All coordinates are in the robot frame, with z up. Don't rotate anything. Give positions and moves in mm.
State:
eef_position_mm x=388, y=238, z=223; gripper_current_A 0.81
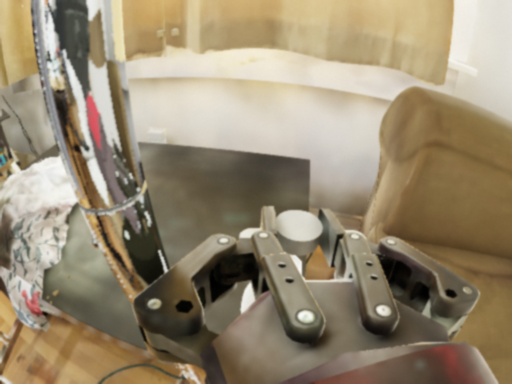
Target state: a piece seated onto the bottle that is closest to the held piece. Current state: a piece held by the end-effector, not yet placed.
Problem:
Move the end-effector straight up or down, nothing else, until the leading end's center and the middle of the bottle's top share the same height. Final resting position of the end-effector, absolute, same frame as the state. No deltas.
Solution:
x=388, y=238, z=203
